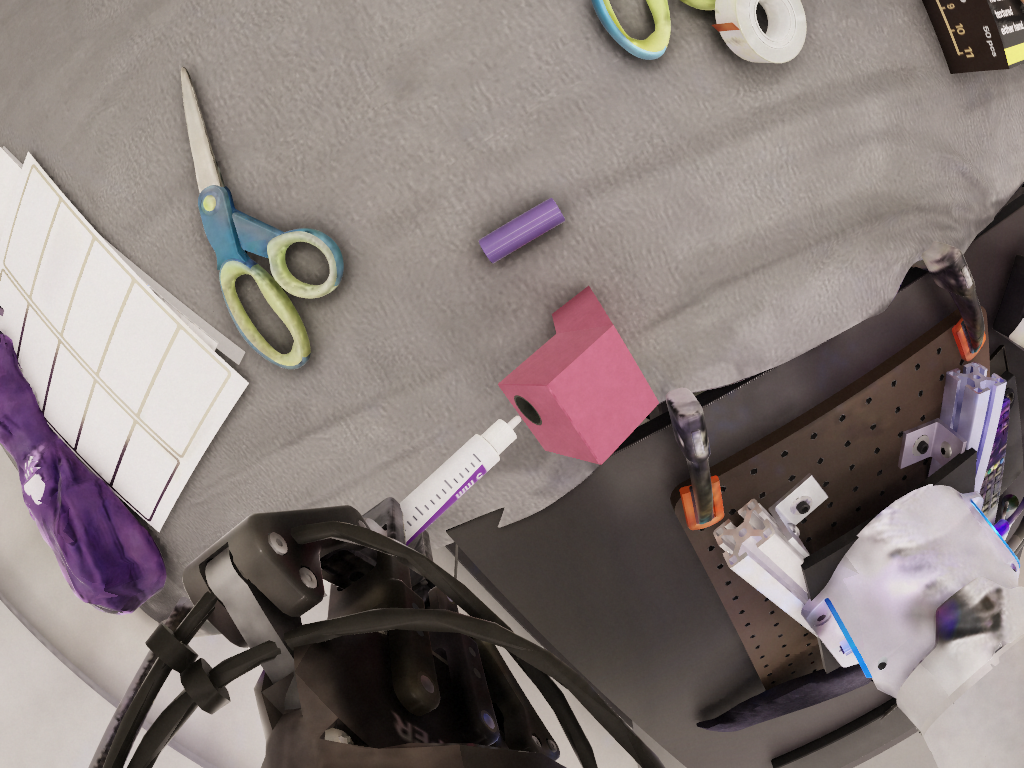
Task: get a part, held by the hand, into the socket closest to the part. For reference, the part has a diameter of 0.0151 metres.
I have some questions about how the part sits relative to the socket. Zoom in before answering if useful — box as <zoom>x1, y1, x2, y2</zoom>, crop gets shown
<zoom>410, 380, 560, 530</zoom>
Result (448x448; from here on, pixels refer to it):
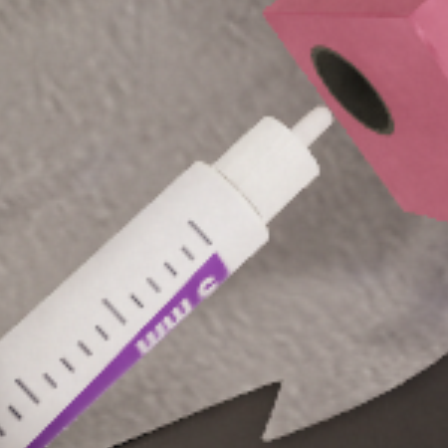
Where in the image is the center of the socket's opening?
(352, 91)
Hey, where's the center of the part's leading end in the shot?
(328, 110)
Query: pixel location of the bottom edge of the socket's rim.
(386, 129)
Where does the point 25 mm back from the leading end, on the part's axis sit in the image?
(205, 225)
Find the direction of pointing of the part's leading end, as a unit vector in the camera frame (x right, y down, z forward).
[0.70, -0.64, 0.31]
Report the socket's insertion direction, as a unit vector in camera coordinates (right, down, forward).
[0.71, -0.62, 0.33]
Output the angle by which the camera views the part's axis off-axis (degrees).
74
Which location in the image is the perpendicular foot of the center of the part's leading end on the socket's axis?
(315, 124)
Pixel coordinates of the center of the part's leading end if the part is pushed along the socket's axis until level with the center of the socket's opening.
(367, 75)
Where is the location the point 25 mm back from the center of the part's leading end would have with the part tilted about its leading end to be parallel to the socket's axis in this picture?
(203, 222)
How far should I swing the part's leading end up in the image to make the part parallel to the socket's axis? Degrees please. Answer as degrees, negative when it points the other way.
-1
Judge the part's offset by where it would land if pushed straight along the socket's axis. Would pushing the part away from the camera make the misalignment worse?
No
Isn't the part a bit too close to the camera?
Yes
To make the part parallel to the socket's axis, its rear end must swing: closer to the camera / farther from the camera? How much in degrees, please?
1° closer
